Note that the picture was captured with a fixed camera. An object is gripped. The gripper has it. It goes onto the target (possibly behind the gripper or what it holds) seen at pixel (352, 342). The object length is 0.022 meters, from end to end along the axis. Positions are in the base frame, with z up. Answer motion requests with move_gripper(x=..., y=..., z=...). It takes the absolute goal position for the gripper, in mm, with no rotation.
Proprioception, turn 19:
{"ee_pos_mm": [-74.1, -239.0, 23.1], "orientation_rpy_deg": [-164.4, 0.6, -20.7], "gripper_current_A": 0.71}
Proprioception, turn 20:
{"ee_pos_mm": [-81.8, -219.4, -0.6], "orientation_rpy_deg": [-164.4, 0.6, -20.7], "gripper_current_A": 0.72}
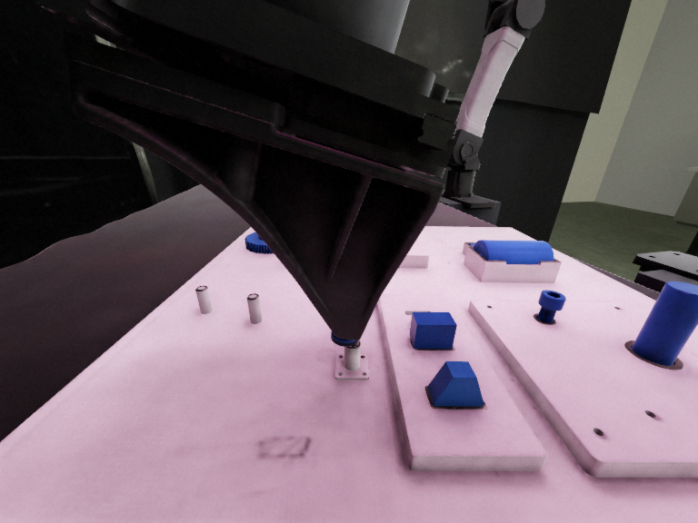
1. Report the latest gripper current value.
0.72 A
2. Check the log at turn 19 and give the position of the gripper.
[-74.1, -239.0, 23.1]
